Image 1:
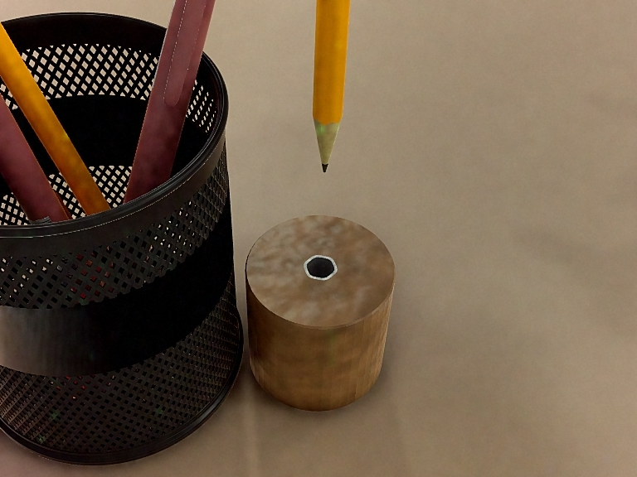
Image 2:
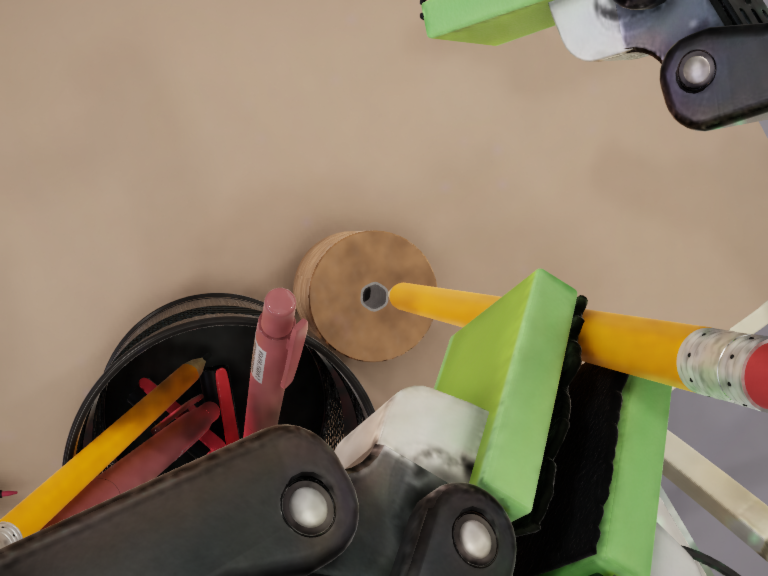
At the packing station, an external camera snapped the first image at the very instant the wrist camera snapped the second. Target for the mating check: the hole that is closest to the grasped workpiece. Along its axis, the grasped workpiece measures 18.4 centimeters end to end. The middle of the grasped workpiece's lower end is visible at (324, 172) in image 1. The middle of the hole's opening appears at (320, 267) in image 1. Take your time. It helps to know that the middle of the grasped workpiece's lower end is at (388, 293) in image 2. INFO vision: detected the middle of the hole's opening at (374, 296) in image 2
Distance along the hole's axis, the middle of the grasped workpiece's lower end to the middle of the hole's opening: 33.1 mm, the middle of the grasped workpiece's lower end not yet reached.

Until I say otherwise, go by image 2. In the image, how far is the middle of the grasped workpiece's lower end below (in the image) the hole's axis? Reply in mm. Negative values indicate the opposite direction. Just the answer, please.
-3
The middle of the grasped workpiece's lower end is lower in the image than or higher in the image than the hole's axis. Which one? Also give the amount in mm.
3 mm higher
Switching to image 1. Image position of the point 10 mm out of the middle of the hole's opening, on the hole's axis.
(321, 243)
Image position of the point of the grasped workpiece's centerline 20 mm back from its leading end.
(327, 109)
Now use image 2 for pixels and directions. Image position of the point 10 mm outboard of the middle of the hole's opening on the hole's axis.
(381, 298)
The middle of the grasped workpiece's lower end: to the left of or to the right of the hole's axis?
Left
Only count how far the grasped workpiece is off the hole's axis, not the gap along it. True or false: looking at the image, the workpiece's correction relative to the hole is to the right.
True
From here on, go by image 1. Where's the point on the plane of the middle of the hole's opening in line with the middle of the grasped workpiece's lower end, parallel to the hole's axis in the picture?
(320, 256)
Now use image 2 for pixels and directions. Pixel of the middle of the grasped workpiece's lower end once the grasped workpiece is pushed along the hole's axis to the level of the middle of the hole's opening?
(366, 287)
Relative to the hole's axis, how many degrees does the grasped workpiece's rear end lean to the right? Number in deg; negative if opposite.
-1
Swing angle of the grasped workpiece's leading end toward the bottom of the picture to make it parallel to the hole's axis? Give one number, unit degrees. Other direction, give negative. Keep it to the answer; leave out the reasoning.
-1
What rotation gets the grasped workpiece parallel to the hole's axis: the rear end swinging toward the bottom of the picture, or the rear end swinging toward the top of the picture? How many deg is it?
1° down
